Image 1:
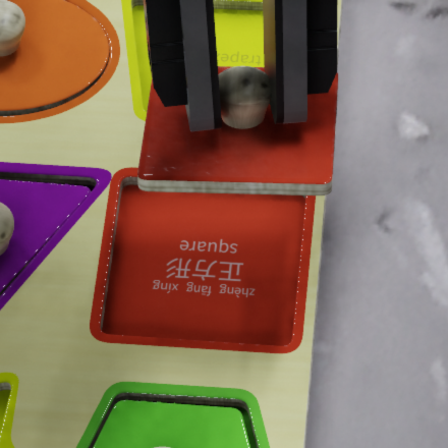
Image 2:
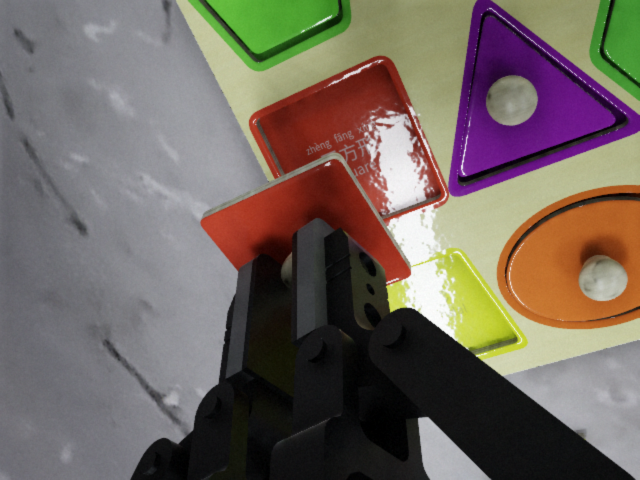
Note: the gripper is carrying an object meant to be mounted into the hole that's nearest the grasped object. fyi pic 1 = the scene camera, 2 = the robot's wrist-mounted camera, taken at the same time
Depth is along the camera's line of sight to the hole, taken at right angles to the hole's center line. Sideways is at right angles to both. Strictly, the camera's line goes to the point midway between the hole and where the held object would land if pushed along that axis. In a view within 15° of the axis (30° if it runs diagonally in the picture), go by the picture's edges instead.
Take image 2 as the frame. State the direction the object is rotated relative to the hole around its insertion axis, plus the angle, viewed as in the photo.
counterclockwise, 2°
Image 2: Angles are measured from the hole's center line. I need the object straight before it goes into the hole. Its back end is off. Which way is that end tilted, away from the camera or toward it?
Away from the camera.
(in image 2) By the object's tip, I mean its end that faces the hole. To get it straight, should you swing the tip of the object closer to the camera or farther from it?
farther
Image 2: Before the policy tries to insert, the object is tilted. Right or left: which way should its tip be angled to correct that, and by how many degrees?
Right, 14 degrees
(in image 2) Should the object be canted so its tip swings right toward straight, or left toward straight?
Right
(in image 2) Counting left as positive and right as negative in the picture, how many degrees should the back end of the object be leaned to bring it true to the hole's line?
14°
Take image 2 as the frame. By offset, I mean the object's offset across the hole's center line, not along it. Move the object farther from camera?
No
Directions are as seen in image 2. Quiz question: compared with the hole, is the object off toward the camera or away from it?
Away from it
